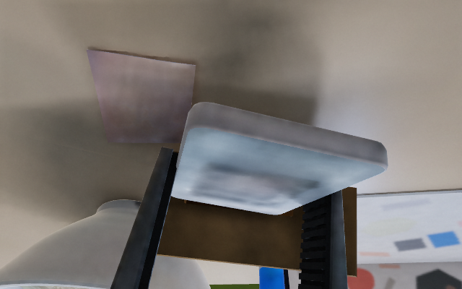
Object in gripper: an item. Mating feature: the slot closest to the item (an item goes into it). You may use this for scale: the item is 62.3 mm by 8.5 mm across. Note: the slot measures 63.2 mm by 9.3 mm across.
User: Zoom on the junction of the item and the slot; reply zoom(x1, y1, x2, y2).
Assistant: zoom(90, 49, 330, 289)
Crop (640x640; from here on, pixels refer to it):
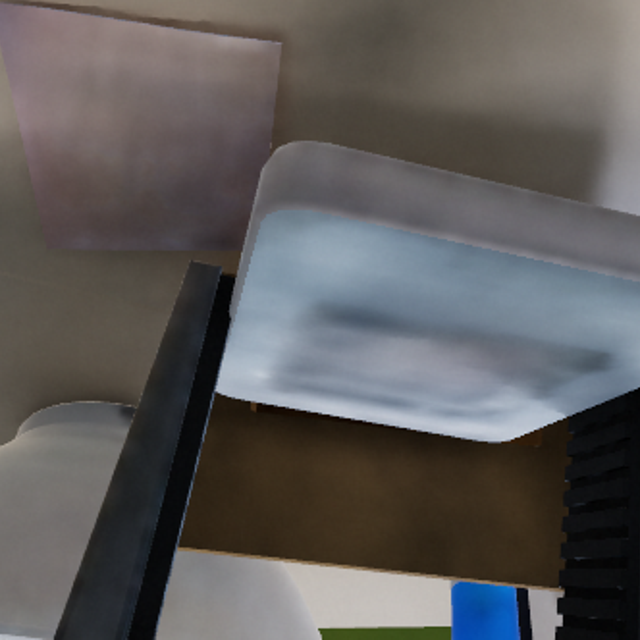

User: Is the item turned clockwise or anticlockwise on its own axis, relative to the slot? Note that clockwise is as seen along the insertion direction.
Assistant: clockwise

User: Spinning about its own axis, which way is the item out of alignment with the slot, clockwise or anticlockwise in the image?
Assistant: It's out clockwise.

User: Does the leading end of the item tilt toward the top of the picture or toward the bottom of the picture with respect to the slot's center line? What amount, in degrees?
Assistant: down, 7°

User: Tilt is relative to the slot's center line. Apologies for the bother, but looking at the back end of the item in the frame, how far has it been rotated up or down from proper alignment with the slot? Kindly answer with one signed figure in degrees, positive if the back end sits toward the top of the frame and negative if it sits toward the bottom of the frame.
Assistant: +7°

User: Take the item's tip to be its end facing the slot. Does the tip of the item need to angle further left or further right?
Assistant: Further right
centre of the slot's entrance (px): [399, 407]
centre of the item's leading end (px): [362, 401]
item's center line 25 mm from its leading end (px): [392, 374]
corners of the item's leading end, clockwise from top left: [227, 358], [493, 406], [491, 444], [219, 396]
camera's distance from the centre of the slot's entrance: 17.6 cm

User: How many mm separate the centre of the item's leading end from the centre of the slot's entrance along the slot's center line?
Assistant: Hard to tell from nearly end-on: about 0 to 18 mm. A side view would help.
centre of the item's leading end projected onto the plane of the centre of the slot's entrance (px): [360, 403]
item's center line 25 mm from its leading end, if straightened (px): [375, 390]
